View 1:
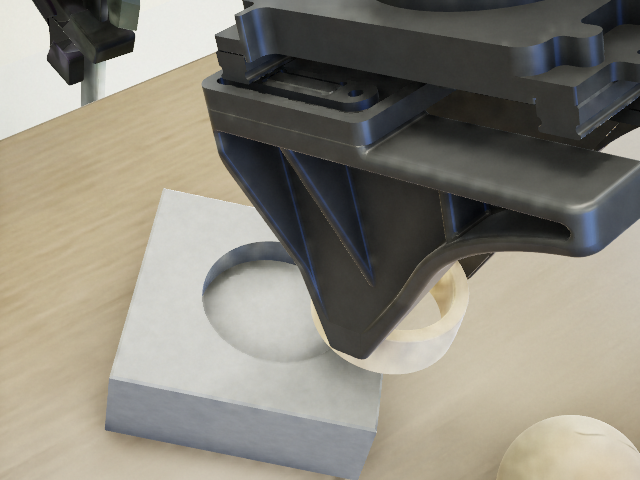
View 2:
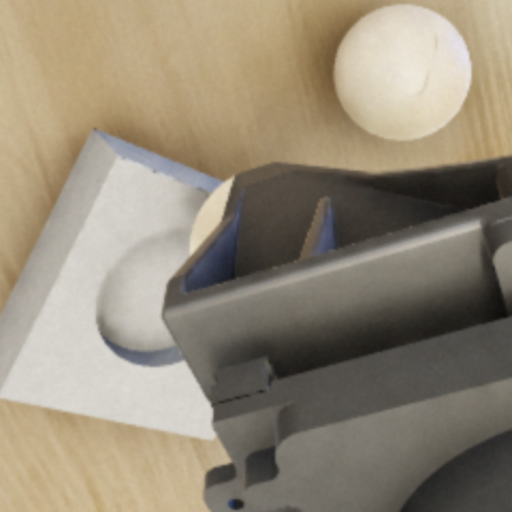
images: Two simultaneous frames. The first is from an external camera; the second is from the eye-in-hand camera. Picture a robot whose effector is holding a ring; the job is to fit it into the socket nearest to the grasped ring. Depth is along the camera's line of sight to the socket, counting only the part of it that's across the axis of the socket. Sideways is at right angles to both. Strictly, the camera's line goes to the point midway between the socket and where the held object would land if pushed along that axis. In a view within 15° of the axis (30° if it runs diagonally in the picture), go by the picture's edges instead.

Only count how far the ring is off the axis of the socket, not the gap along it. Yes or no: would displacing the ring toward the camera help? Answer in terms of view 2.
No

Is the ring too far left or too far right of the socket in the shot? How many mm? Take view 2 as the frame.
Right, 29.3 mm

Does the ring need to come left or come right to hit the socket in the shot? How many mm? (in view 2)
Left, 29.3 mm
